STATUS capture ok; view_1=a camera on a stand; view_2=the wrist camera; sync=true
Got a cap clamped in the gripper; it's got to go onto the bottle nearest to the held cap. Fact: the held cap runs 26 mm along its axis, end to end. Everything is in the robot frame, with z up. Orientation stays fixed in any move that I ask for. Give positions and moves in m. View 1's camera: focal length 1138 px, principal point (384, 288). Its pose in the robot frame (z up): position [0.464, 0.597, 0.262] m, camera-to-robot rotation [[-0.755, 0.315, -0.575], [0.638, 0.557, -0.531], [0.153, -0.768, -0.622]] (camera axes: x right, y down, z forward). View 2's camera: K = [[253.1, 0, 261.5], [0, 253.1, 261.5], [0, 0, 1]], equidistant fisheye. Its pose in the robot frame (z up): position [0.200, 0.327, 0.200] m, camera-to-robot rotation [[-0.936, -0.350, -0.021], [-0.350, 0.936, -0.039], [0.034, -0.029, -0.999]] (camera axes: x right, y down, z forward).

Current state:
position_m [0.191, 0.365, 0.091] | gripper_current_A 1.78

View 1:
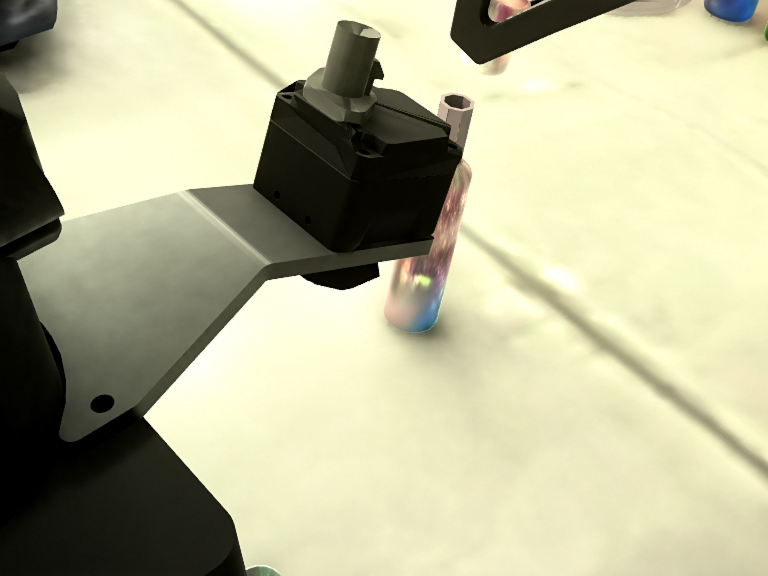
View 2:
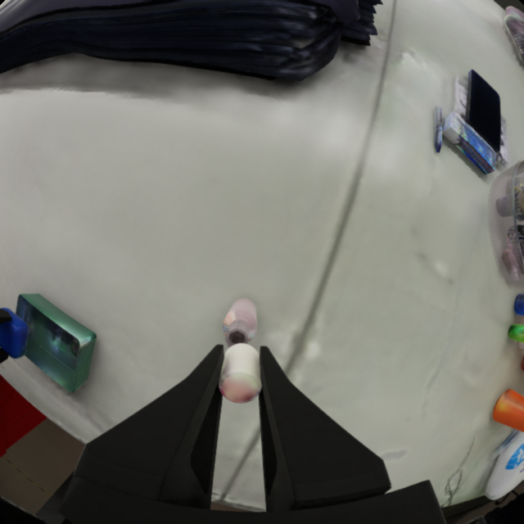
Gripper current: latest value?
1.78 A
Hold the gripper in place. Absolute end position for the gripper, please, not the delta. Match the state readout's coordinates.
[0.191, 0.365, 0.091]
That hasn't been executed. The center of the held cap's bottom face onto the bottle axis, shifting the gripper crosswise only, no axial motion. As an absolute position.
[0.196, 0.362, 0.091]
